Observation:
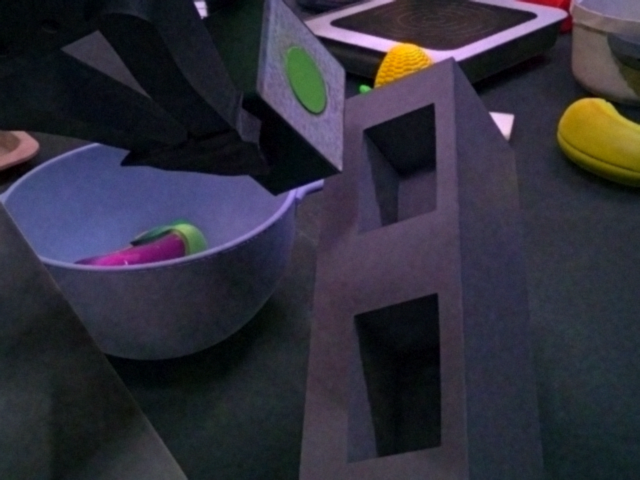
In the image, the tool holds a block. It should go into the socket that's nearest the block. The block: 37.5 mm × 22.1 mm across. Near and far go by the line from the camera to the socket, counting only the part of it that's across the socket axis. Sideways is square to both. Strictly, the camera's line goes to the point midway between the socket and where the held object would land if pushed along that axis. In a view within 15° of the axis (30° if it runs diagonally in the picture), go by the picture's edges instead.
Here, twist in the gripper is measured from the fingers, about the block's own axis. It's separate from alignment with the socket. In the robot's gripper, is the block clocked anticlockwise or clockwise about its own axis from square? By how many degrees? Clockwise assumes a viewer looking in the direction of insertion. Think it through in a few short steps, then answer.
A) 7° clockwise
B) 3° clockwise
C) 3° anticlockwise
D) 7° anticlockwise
Across its leading end, its midline runs from (281, 144) to (345, 120)
Square in the fingers, that would run from (281, 143) to (345, 122)
So it's rolled about 3° anticlockwise
Final answer: C

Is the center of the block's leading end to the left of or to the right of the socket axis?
left

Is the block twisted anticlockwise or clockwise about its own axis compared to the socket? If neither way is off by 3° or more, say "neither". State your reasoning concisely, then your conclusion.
Across its leading end, its midline runs from (281, 144) to (345, 120)
Matched to the socket, that would run from (280, 145) to (345, 119)
So it's rolled about 2° clockwise
Final answer: neither

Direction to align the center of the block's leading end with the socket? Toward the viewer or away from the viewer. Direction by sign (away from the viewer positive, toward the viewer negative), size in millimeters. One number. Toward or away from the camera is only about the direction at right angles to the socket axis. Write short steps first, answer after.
Leading end at (312, 132), socket at (397, 167)
Gap along the axis ≈ 16.8 mm
Pushed straight in, it lands at (343, 168)
Its miss has a component of 34.0 px away from the viewer
Scale that way ≈ 2.24 px/mm
Offset = 34.0 / 2.24 = 15.2 mm
Final answer: -15.2

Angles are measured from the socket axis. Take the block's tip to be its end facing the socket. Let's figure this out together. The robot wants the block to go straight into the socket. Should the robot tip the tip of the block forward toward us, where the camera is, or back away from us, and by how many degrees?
Forward toward us, 5 degrees.

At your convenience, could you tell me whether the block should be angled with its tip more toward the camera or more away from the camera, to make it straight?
Toward

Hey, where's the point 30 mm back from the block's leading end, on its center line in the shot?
(247, 70)

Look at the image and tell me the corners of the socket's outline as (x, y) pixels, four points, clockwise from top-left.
(362, 130), (435, 102), (437, 209), (357, 235)

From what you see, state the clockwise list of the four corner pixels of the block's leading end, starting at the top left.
(284, 94), (346, 69), (343, 175), (277, 199)

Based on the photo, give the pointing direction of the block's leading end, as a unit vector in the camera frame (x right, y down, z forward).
[0.55, 0.45, 0.71]

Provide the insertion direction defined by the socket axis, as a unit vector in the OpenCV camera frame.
[0.53, 0.53, 0.66]

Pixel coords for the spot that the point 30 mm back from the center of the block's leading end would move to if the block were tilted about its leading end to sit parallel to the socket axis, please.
(249, 61)
